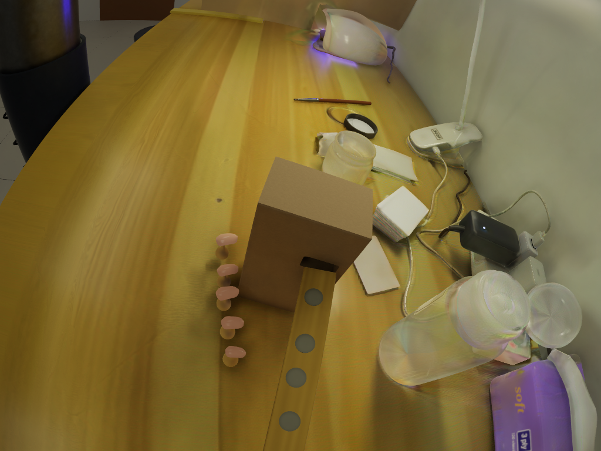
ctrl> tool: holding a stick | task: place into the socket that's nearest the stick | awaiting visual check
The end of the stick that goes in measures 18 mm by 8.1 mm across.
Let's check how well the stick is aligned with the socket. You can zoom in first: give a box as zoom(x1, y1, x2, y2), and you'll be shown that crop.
zoom(230, 230, 410, 410)
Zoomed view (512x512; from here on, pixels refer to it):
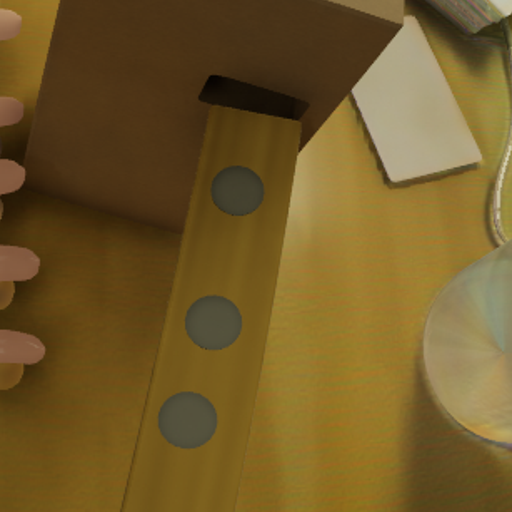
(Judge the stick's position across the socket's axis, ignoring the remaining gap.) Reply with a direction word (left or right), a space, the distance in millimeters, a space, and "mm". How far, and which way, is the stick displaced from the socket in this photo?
right 0.8 mm
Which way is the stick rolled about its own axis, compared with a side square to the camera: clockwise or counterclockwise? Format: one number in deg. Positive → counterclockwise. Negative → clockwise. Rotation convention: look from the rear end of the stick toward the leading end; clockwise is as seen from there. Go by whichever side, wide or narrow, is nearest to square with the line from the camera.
-2
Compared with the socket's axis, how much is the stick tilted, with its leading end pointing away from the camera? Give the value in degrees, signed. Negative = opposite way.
-4
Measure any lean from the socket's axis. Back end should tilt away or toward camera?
toward
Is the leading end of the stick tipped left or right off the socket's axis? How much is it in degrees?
right, 1°
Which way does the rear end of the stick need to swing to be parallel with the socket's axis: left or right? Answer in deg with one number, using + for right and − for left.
+1
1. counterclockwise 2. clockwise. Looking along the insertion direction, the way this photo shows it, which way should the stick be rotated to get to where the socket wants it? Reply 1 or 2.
2
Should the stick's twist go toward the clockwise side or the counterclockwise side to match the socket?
clockwise
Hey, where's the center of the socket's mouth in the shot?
(253, 101)
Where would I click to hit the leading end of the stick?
(254, 120)
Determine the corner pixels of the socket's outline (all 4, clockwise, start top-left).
(211, 72), (312, 102), (292, 128), (196, 99)
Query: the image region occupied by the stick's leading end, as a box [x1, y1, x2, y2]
[208, 101, 303, 137]
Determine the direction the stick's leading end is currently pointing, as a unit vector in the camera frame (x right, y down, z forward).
[0.19, -0.79, 0.58]
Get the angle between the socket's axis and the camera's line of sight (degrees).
57°
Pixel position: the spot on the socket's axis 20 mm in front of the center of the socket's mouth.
(239, 189)
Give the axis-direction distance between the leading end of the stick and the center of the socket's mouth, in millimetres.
5.2 mm
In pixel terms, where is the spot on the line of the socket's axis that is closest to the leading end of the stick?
(250, 123)
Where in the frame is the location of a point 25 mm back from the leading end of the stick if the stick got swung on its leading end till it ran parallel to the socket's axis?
(236, 236)
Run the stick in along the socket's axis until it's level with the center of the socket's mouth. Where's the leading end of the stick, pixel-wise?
(258, 98)
